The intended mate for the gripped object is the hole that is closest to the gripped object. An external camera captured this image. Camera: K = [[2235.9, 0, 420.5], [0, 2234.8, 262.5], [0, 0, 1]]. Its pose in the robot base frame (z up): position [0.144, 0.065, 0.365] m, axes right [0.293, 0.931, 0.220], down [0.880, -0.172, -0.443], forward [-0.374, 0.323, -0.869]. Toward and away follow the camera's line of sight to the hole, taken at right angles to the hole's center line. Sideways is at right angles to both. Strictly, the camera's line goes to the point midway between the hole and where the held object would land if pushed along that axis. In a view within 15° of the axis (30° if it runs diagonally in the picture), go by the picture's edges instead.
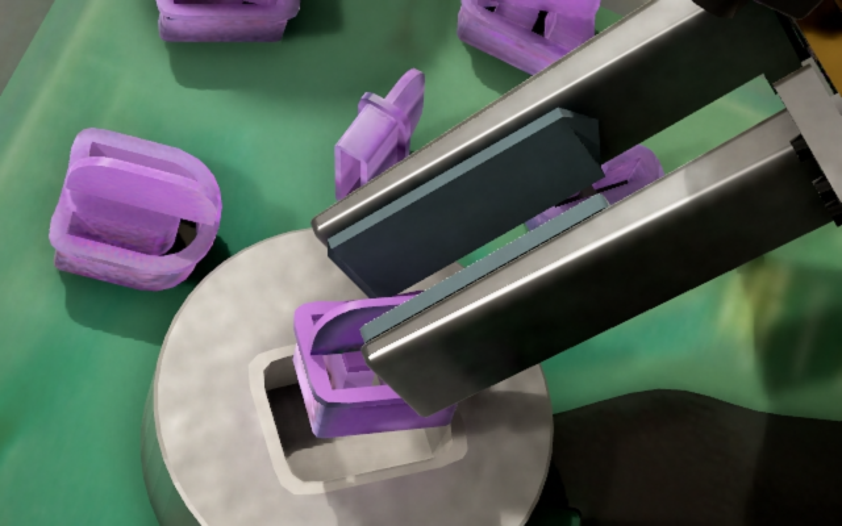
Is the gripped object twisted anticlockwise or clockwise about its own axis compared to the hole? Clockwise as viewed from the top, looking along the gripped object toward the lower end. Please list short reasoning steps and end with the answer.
Across its lower end, its midline runs from (302, 394) to (439, 381)
Matched to the hole, that would run from (304, 399) to (437, 375)
So it's rolled about 5° clockwise
So: Clockwise
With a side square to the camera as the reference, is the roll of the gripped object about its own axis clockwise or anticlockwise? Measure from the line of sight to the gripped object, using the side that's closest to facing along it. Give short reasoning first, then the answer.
Across its lower end, its midline runs from (302, 394) to (439, 381)
Square to the camera, that would run from (302, 367) to (440, 407)
So it's rolled about 27° anticlockwise
So: Anticlockwise
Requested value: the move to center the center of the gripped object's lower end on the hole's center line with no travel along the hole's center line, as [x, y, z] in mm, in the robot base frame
[-0.2, -0.7, 0.0]
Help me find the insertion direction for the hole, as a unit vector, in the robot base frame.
[0.00, 0.00, -1.00]
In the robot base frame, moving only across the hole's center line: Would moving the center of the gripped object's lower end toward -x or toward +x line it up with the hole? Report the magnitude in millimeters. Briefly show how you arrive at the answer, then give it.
Move to the right ≈ -0.7 mm, along [0.66, 0.75, 0.00]
Move further from the camera ≈ -0.3 mm, along [-0.75, 0.66, 0.00]
x: -0.7 × 0.66 + -0.3 × -0.75 = -0.2 mm
So: -x, 0.2 mm
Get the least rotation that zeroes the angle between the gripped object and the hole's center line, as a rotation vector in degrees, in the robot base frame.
[3, 13, 0]
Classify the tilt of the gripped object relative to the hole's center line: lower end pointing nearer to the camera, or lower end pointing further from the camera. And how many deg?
Nearer, 12°
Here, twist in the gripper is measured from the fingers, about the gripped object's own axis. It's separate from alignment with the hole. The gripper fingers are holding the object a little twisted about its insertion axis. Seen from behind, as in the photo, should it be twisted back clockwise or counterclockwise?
Counterclockwise
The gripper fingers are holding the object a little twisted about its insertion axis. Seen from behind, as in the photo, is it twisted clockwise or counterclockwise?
Clockwise
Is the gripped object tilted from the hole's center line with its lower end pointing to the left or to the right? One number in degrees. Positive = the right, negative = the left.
+7
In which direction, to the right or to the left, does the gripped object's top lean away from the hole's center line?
Left
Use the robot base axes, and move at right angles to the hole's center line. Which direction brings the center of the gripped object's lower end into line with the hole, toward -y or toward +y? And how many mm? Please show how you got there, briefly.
Move to the right ≈ -0.7 mm, along [0.66, 0.75, 0.00]
Move further from the camera ≈ -0.3 mm, along [-0.75, 0.66, 0.00]
y: -0.7 × 0.75 + -0.3 × 0.66 = -0.7 mm
So: -y, 0.7 mm
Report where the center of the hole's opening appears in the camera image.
(357, 405)
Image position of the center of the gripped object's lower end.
(371, 387)
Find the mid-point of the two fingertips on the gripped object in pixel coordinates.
(370, 317)
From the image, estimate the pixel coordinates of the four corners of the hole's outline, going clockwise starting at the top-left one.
(255, 359), (418, 327), (459, 452), (293, 487)
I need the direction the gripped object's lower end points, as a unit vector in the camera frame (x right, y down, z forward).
[-0.19, 0.64, 0.74]
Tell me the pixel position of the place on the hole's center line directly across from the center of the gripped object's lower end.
(367, 387)
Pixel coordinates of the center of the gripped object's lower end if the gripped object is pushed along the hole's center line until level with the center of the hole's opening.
(362, 406)
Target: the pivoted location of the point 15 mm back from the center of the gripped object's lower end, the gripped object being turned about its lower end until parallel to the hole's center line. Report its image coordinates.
(390, 350)
